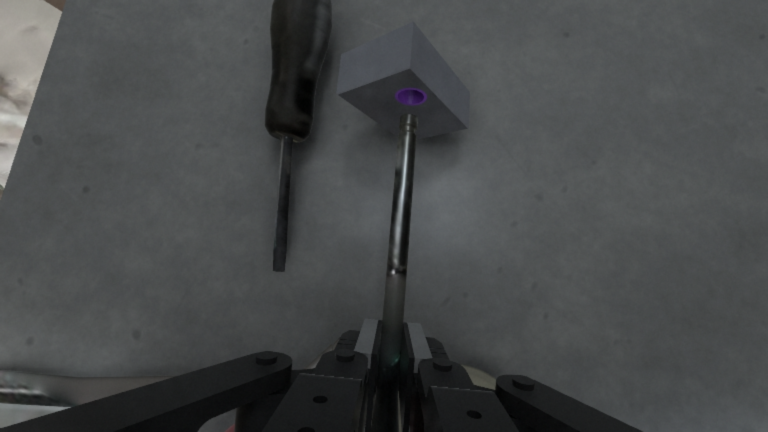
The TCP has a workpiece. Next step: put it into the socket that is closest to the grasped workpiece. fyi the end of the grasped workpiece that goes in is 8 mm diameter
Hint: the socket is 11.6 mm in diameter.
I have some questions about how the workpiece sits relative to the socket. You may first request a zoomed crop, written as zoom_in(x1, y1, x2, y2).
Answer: zoom_in(350, 70, 480, 200)
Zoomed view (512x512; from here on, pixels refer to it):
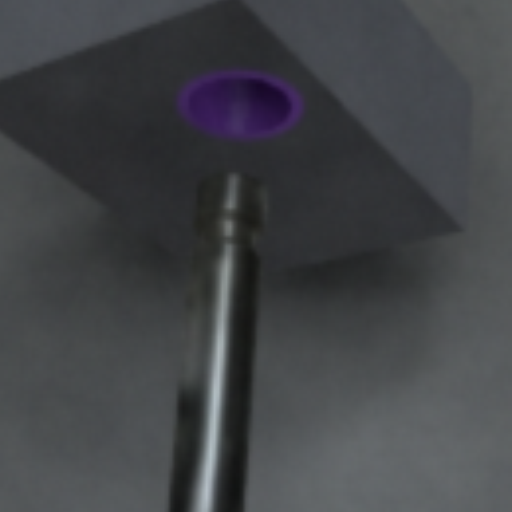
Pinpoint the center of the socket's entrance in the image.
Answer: (240, 106)
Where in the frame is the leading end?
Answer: (231, 189)
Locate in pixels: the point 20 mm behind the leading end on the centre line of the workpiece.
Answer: (218, 353)
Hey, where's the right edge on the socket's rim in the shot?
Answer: (291, 109)
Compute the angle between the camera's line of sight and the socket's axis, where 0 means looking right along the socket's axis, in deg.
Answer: 59
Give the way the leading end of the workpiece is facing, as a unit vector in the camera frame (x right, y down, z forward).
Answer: [0.09, -0.96, 0.26]
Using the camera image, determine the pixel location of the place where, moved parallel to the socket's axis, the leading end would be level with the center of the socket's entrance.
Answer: (237, 108)
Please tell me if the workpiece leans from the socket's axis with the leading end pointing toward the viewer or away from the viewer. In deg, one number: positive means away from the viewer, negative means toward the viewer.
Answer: 4
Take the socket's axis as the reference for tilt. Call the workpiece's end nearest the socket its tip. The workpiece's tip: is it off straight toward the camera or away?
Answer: Away, by 4°.
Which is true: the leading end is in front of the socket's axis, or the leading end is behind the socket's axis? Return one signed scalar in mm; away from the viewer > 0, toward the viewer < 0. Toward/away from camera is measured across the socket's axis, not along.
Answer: 0
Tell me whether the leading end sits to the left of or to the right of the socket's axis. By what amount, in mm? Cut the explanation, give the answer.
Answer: 0 mm
